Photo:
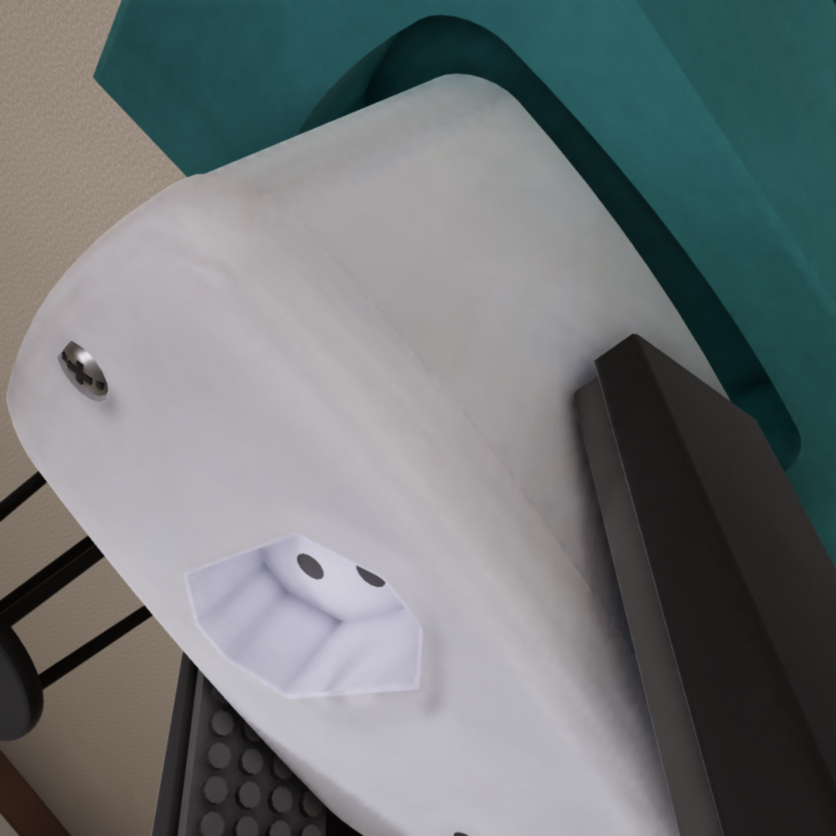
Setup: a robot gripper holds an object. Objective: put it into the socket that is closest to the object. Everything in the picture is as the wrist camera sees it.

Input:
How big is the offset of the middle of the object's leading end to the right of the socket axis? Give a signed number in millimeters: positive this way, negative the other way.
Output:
4.5

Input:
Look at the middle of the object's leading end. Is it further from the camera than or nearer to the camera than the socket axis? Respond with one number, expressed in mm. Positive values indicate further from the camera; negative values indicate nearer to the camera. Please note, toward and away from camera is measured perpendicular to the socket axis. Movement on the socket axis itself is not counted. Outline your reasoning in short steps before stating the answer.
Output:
Leading end at (498, 390), socket at (517, 311)
Gap along the axis ≈ 12.5 mm
Pushed straight in, it lands at (540, 332)
Its miss has a component of 3.1 px further from the camera
Scale that way ≈ 4.01 px/mm
Offset = 3.1 / 4.01 = 0.8 mm
=> 0.8

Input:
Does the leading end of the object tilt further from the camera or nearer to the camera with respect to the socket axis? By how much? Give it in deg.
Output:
further, 17°

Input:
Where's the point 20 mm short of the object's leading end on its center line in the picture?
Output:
(426, 472)

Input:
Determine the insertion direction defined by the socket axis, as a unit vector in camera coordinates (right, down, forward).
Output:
[0.54, -0.72, 0.44]

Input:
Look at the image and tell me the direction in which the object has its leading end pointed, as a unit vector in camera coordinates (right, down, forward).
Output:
[0.52, -0.53, 0.67]

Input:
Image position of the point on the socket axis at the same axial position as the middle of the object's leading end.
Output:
(474, 370)

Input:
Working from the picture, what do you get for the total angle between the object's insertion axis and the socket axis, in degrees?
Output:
17°
